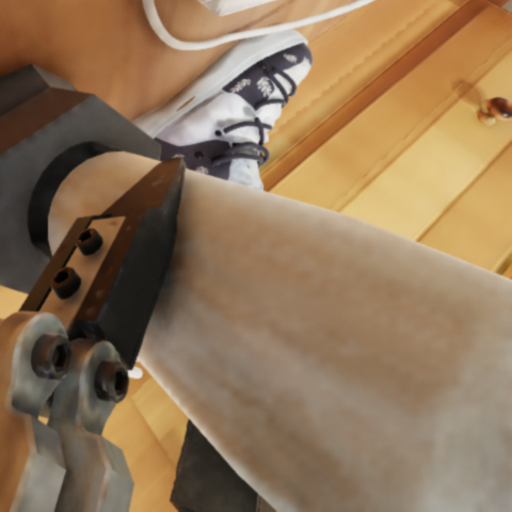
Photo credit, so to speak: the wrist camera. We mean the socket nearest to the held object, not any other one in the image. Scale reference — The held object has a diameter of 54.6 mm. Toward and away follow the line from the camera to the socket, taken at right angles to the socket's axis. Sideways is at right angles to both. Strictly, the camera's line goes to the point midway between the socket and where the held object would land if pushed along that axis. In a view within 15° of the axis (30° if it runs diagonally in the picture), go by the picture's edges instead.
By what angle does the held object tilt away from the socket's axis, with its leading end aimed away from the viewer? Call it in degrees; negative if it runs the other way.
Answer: 10
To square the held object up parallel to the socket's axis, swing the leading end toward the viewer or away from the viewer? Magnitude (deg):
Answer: Toward, 10°
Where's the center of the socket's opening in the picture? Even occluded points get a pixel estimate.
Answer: (87, 205)
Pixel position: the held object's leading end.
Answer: (109, 217)
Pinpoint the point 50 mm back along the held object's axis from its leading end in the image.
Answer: (187, 266)
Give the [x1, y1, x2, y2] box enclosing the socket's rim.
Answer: [27, 140, 137, 269]
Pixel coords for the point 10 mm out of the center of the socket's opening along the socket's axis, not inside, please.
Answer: (100, 212)
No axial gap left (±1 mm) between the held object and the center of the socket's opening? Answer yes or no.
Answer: No
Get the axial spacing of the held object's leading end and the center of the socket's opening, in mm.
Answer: 14.6 mm
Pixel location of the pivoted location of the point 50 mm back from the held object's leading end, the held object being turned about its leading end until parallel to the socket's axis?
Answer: (206, 272)
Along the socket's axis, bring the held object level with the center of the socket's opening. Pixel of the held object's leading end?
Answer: (88, 205)
